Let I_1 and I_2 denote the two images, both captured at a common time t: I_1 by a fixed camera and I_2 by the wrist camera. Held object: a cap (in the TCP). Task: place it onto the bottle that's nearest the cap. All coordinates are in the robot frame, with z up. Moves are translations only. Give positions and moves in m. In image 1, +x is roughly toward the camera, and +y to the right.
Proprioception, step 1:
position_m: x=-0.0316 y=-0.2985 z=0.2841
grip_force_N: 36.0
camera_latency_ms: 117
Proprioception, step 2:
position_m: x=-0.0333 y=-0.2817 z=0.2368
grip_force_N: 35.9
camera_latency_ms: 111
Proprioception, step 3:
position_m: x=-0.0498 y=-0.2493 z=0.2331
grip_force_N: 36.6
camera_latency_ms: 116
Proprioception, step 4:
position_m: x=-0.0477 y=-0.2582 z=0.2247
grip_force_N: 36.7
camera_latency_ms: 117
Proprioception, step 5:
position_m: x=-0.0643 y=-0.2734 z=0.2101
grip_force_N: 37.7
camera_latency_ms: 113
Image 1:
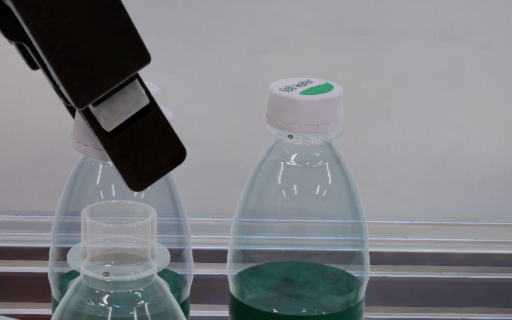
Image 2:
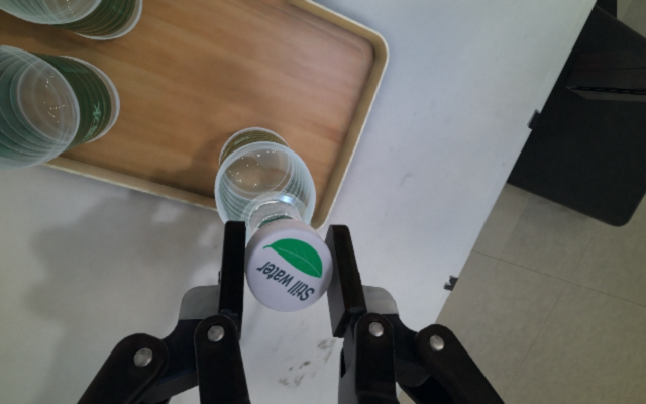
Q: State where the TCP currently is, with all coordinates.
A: x=-0.0643 y=-0.2734 z=0.2101
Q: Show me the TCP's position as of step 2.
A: x=-0.0333 y=-0.2817 z=0.2368
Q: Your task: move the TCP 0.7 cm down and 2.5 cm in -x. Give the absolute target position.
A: x=-0.0893 y=-0.2734 z=0.2031
